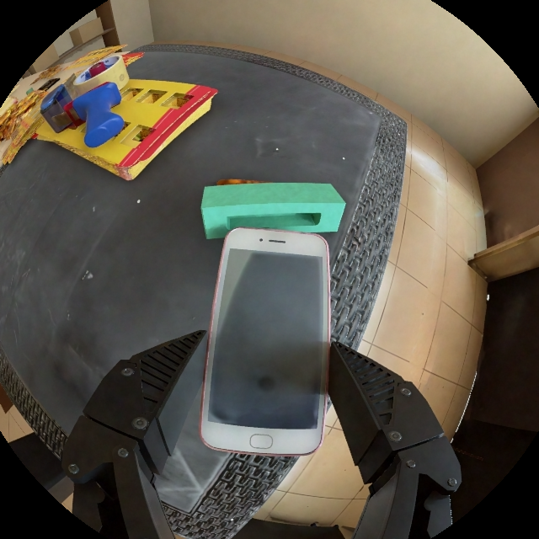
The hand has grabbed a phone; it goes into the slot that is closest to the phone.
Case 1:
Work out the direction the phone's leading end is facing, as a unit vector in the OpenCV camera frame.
[0.08, -0.91, 0.40]
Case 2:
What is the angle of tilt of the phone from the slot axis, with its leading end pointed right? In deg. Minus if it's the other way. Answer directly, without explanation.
17
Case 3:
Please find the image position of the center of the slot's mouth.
[274, 220]
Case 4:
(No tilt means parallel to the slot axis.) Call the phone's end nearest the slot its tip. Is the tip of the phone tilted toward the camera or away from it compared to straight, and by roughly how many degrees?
Toward the camera, 13°
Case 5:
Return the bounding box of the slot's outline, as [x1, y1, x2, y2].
[225, 212, 321, 230]
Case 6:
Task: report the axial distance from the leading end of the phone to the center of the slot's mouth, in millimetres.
11.2
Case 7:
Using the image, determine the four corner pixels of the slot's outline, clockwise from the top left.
[225, 216], [321, 212], [318, 225], [226, 230]
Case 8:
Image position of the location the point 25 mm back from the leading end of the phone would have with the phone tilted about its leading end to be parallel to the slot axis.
[285, 259]
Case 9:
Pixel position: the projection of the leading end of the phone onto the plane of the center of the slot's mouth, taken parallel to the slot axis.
[274, 223]
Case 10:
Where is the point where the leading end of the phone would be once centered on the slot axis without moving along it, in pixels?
[277, 230]
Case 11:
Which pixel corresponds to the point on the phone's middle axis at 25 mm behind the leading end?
[275, 265]
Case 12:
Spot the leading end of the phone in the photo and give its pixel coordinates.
[277, 232]
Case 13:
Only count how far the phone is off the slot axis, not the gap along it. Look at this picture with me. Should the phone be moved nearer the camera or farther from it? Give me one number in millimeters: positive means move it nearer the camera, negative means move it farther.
+2.3 mm
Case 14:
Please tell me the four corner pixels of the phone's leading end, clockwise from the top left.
[235, 224], [320, 233], [317, 241], [236, 233]
